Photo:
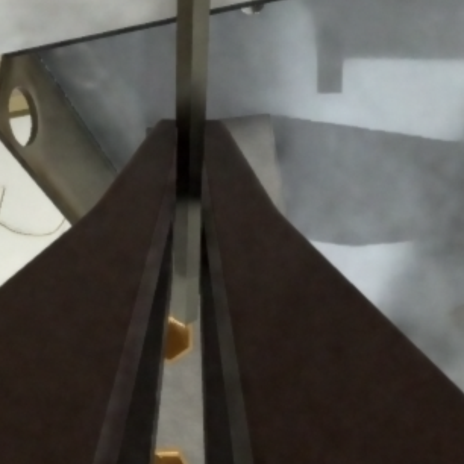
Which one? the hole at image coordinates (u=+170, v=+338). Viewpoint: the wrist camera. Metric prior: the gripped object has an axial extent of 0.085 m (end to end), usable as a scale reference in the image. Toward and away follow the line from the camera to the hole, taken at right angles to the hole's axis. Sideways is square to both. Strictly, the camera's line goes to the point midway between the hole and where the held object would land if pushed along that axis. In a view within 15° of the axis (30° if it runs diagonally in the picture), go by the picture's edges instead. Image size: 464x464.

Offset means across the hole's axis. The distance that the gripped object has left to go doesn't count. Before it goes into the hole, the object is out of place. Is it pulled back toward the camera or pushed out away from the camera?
Pulled back
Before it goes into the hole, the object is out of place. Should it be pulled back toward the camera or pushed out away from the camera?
Pushed out
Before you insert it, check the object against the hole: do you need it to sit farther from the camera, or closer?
Farther
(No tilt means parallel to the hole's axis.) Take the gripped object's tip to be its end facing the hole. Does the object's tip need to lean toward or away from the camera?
It needs to lean away from the camera.
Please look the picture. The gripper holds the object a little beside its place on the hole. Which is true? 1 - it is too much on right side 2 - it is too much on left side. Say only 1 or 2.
1
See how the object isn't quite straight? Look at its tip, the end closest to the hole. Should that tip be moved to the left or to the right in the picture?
Right
